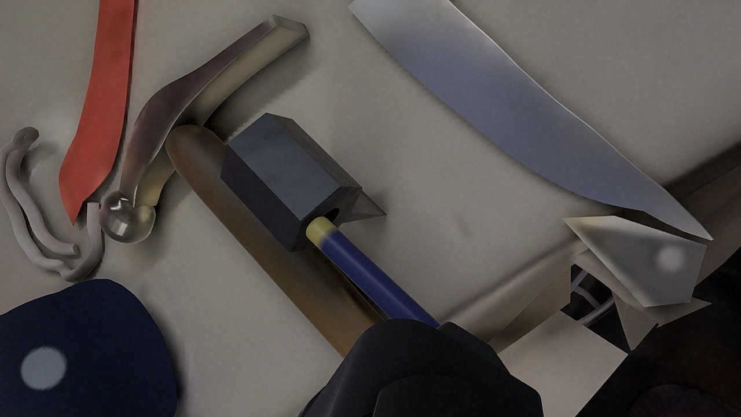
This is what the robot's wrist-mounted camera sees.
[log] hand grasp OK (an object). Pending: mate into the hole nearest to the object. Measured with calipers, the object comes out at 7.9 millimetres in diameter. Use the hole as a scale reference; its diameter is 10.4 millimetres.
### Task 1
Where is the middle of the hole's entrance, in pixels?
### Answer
(327, 220)

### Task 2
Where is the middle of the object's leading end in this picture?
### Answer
(314, 225)

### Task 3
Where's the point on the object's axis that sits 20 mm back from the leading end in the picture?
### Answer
(361, 269)

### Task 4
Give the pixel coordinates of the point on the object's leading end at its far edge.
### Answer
(318, 228)

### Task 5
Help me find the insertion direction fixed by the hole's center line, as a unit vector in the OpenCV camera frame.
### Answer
[-0.68, -0.67, 0.28]

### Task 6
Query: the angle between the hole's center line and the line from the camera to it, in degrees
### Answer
71

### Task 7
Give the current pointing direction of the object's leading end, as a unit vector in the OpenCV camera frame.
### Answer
[-0.70, -0.62, 0.37]

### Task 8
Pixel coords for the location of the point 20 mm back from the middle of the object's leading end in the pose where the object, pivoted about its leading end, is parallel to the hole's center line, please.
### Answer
(360, 273)

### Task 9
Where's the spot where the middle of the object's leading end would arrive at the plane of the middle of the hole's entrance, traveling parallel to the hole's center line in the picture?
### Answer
(310, 221)

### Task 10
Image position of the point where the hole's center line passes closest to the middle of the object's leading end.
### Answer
(330, 223)

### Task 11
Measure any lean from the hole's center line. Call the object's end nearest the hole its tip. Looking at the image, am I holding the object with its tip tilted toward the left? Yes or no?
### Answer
Yes

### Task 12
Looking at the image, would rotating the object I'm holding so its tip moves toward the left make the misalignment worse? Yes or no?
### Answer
Yes

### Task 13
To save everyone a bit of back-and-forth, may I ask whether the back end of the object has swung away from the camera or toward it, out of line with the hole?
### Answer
Toward

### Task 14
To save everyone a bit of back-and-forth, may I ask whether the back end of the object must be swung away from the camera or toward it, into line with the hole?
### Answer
Away

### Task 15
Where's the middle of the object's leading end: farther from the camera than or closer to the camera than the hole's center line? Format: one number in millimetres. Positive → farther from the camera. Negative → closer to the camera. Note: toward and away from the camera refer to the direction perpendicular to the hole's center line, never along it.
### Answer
-10

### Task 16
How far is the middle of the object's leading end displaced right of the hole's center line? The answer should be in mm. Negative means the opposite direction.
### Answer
-4

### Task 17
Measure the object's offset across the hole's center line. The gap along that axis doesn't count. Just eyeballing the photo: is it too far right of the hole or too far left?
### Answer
It's too far left.

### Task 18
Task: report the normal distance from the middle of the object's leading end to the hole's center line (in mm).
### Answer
10
